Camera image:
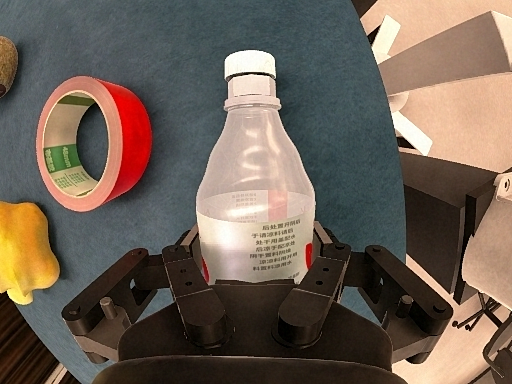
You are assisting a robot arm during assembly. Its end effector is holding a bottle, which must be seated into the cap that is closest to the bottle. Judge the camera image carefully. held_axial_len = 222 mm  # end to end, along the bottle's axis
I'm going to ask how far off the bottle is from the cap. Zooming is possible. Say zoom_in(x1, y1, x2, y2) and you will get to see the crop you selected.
zoom_in(170, 0, 390, 220)
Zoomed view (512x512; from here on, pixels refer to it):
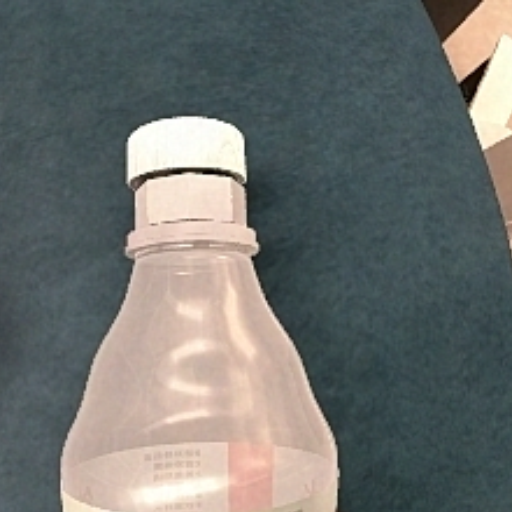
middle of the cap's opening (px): (186, 182)
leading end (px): (189, 189)
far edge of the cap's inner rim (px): (187, 193)
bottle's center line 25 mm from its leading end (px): (192, 289)
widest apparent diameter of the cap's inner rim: 103 px
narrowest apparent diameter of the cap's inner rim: 25 px
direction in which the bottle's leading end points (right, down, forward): [-0.03, -0.98, -0.21]
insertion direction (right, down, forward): [-0.03, -0.97, -0.25]
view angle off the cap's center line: 76 degrees
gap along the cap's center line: 5 mm
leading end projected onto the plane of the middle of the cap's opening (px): (189, 168)
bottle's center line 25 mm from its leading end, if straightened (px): (193, 289)
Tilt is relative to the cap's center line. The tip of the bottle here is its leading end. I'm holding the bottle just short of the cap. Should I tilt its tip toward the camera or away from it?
Toward the camera.
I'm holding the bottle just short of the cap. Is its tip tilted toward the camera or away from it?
Away from the camera.
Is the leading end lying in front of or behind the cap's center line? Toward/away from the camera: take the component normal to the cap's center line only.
in front
